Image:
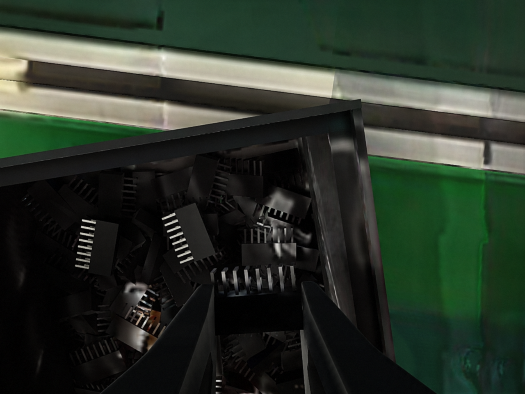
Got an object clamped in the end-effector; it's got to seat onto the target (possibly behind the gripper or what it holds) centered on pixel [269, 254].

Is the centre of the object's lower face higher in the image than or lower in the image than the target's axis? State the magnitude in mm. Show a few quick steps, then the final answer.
Leading end at (256, 295), target at (269, 254)
Gap along the axis ≈ 75.0 mm
Pushed straight on, it lands at (259, 231)
Its miss has a component of 23.0 px toward the top of the picture
Scale that way ≈ 2.6 px/mm
Offset = 23.0 / 2.6 = 8.8 mm
Answer: 8.8 mm higher
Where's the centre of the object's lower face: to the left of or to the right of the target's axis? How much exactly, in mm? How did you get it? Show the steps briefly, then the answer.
Leading end at (256, 295), target at (269, 254)
Gap along the axis ≈ 75.0 mm
Pushed straight on, it lands at (259, 231)
Its miss has a component of 9.4 px to the left
Scale that way ≈ 2.65 px/mm
Offset = 9.4 / 2.65 = 3.5 mm
Answer: 3.5 mm left
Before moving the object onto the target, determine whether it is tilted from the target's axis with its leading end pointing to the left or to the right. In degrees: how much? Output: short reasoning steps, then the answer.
Leading end at (256, 295)
10 mm back along its center line: (251, 308)
If it were straight, that would be at (256, 310)
The difference has a component of 5.1 px to the left
At about 4.79 px/mm, that's 5.1 / 4.79 = 1.1 mm
Its rear end leans asin(1.1 / 10) = 6° that way, so its leading end points to the right
Answer: 6 degrees right
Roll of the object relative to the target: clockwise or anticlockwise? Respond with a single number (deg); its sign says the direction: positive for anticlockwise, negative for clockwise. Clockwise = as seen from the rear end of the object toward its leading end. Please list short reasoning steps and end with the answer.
Across its leading end, its midline runs from (212, 298) to (301, 291)
Matched to the target, that would run from (212, 294) to (302, 295)
So it's rolled about 5° anticlockwise
Answer: +5
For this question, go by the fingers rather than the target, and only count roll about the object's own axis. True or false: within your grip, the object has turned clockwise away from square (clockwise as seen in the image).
False
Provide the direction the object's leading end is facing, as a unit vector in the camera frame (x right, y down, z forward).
[0.11, -0.09, 0.99]
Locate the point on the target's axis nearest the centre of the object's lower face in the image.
(272, 332)
